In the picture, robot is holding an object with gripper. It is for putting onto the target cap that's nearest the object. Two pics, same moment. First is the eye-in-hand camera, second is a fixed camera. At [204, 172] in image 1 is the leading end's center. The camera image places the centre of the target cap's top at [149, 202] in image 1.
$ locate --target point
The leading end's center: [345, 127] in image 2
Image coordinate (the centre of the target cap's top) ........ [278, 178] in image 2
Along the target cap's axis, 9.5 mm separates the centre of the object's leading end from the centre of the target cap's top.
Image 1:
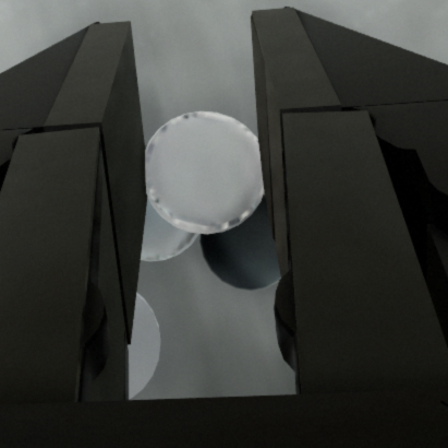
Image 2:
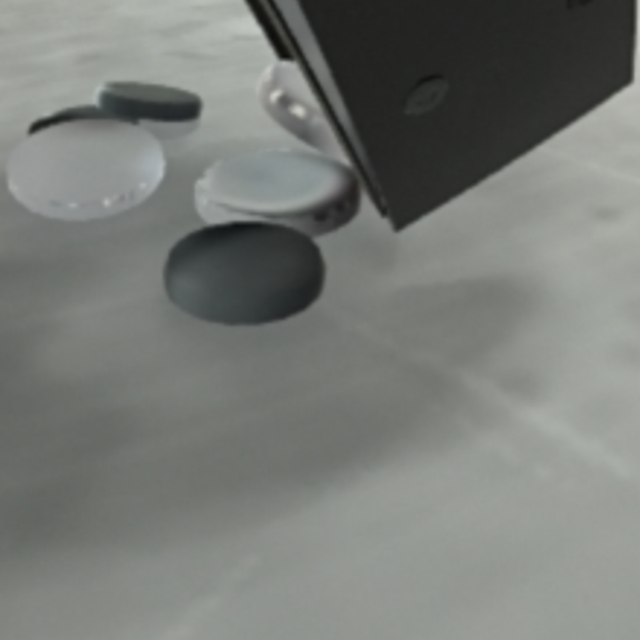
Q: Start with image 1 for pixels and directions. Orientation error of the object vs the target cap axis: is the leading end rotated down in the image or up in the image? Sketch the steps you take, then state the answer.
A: Leading end at [204, 172]
10 mm back along its center line: [203, 146]
If it were straight, that would be at [199, 175]
The difference has a component of 28.3 px up in the image
At about 7.13 px/mm, that's 28.3 / 7.13 = 4.0 mm
Its back end leans asin(4.0 / 10) = 24° that way, so its leading end points down in the image
Final answer: down

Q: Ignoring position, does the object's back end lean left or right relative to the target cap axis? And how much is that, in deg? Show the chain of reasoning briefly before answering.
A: Leading end at [204, 172]
10 mm back along its center line: [203, 146]
If it were straight, that would be at [199, 175]
The difference has a component of 4.1 px right
At about 7.01 px/mm, that's 4.1 / 7.01 = 0.6 mm
Its back end leans asin(0.6 / 10) = 3° that way, so its leading end points left
Final answer: 3° right

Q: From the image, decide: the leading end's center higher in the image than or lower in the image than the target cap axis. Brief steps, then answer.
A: Leading end at [204, 172], target cap at [149, 202]
Gap along the axis ≈ 9.5 mm
Pushed straight on, it lands at [207, 170]
Its miss has a component of 32.3 px up in the image
Scale that way ≈ 6.09 px/mm
Offset = 32.3 / 6.09 = 5.3 mm
Final answer: higher
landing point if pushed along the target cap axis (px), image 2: [343, 213]

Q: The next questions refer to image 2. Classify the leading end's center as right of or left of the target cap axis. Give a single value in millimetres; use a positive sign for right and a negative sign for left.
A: 7.2

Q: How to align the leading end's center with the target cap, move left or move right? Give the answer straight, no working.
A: left

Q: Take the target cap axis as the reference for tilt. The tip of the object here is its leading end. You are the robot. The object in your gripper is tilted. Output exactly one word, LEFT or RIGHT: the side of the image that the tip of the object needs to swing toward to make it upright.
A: RIGHT

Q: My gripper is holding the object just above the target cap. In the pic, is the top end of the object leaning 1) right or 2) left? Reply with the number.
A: 1
